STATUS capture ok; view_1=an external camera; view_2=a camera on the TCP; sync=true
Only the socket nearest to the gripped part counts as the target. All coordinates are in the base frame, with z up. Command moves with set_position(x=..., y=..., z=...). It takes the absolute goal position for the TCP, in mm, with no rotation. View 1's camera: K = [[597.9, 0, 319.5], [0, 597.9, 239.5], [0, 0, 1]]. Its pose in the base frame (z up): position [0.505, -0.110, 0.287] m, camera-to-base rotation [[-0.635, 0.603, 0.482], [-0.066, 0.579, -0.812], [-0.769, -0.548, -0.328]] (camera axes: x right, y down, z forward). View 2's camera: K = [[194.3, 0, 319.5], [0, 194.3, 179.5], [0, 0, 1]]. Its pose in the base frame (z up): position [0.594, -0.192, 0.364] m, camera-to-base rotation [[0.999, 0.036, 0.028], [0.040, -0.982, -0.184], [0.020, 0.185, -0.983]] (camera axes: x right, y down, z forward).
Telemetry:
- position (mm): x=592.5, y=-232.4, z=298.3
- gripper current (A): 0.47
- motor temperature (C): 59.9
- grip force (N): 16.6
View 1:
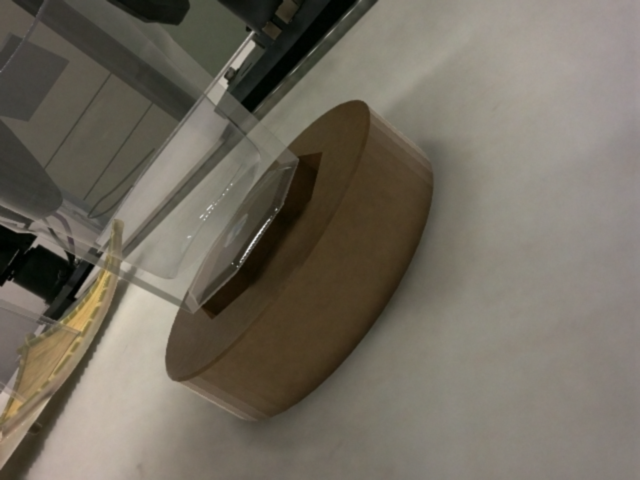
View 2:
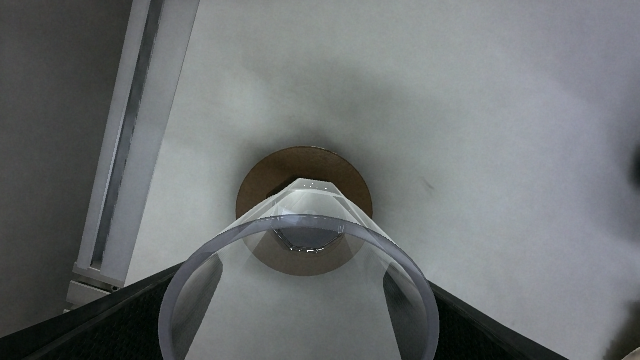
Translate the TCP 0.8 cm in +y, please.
set_position(x=592.5, y=-224.4, z=298.3)
